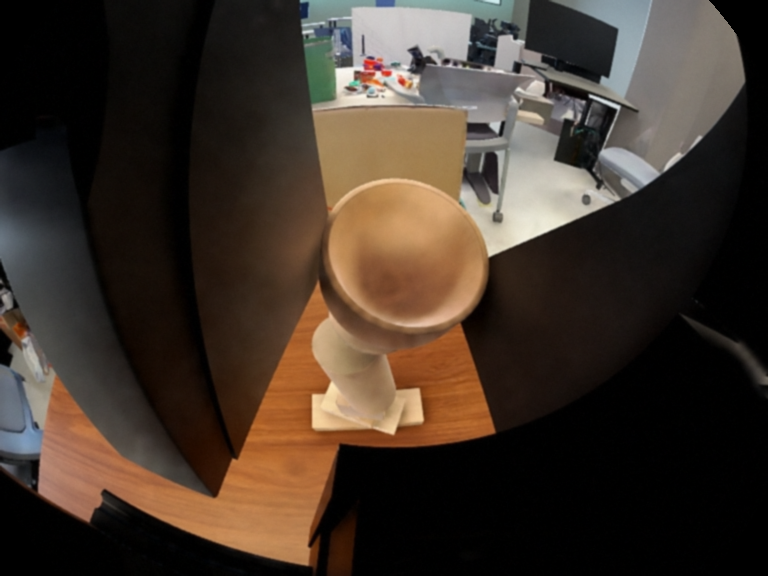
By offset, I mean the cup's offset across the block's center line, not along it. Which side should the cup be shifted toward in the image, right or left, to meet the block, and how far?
Left, 14.8 mm
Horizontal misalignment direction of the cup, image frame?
right
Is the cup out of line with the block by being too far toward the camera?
No
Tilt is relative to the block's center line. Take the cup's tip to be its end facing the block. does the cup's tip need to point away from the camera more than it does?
no
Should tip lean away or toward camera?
toward
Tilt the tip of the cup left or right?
Right
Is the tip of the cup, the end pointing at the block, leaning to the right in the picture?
No
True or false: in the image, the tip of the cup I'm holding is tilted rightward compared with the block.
False
